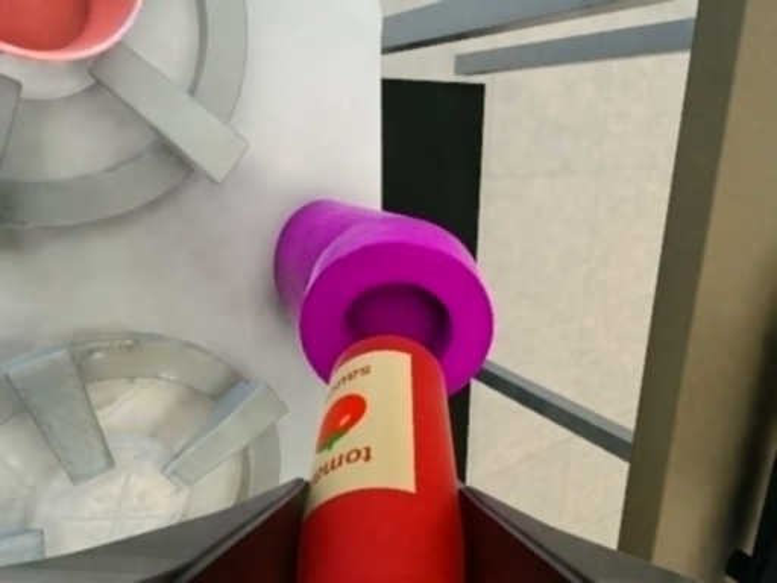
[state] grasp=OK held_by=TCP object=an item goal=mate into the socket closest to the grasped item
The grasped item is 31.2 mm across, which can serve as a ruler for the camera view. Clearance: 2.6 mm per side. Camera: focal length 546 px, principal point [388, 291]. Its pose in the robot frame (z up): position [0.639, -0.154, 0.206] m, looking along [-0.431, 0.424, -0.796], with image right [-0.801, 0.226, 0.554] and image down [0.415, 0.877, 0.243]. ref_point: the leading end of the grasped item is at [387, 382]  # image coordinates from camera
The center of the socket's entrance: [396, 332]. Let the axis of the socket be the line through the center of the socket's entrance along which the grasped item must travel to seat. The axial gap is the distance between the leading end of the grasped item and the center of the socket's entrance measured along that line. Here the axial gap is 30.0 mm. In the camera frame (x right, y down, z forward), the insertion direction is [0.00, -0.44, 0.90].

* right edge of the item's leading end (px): [443, 382]
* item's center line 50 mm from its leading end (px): [381, 533]
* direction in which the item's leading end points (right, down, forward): [0.02, -0.43, 0.90]
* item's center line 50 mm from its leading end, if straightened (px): [386, 534]
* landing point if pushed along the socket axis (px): [387, 328]

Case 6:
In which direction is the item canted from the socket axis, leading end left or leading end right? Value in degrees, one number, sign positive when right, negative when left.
1

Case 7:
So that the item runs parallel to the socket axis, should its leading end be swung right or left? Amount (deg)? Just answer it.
left, 1 deg

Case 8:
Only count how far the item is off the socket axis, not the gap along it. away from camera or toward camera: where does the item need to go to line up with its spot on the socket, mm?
away from camera, 2 mm

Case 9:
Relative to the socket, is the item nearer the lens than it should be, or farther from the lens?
Nearer

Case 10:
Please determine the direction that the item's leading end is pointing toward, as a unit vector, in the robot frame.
[-0.58, 0.01, -0.81]

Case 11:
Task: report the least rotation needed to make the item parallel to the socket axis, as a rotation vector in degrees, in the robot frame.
[-1, -1, 0]

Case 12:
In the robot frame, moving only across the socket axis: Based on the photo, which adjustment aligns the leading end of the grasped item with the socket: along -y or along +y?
+y

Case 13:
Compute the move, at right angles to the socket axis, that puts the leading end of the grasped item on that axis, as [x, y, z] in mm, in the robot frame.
[-2.0, 2.3, 1.4]
